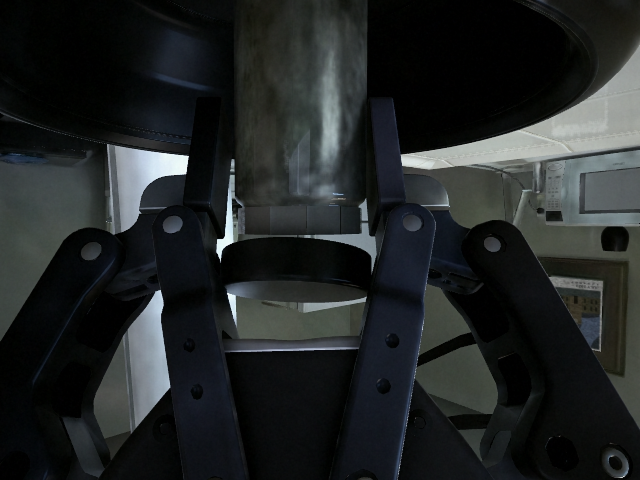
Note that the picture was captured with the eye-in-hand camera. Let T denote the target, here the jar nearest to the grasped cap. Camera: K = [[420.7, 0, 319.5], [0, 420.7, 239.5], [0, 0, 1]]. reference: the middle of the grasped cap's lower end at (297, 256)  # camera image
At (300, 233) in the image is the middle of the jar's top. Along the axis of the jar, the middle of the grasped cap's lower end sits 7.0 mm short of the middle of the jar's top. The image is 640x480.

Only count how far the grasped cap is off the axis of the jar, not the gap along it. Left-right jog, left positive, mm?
-1.2 mm
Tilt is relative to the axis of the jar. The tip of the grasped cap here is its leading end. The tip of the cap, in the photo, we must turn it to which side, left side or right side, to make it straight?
left
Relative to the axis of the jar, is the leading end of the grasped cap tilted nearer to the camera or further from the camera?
further
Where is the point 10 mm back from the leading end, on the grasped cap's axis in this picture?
(295, 289)
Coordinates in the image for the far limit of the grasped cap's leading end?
(296, 271)
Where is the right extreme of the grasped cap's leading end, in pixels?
(370, 259)
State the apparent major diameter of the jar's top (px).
122 px
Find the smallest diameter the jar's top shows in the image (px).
3 px
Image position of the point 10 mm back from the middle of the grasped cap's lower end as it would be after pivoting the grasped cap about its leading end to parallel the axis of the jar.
(297, 289)
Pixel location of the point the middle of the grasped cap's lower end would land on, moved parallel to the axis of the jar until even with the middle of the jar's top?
(297, 233)
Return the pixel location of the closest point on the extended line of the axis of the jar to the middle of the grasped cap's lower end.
(301, 255)
